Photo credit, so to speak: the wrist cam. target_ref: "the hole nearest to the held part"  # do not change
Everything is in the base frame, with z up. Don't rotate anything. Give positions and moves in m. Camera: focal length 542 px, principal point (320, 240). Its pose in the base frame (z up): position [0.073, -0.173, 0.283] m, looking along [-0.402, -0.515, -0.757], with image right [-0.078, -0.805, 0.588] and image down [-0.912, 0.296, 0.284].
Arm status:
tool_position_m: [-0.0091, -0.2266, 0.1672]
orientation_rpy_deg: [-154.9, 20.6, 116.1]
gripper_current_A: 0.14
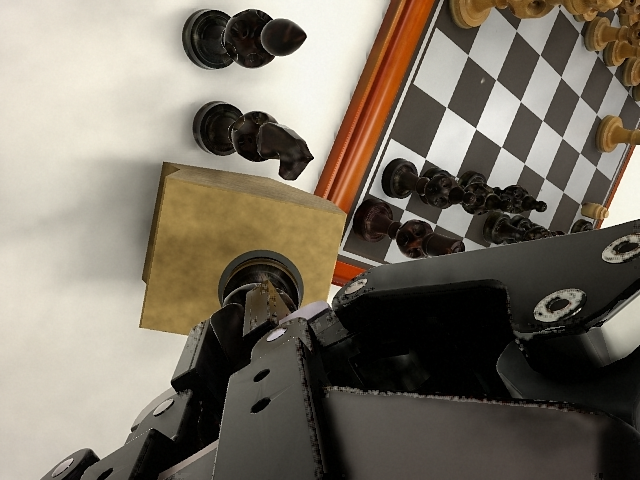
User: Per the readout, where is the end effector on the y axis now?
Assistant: -0.2266 m
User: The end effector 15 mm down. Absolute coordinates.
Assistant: [-0.0091, -0.2266, 0.1522]
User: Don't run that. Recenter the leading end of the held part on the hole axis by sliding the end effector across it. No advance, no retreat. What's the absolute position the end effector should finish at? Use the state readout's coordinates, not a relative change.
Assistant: [-0.0151, -0.2255, 0.1681]
